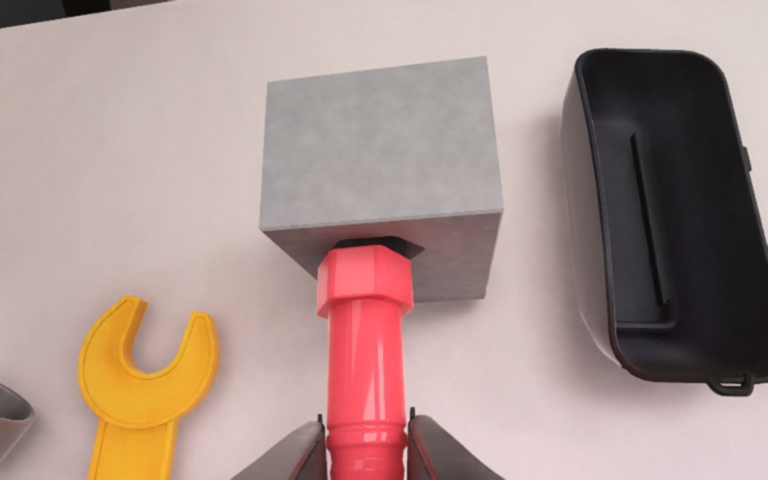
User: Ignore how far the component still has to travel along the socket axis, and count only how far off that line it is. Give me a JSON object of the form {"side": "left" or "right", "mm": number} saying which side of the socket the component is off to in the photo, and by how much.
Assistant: {"side": "left", "mm": 3}

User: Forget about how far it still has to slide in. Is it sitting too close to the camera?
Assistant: Yes

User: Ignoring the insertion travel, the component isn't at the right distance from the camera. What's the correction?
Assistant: Move it farther from the camera.

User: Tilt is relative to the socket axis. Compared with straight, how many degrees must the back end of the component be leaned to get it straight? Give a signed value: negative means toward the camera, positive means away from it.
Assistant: +9°
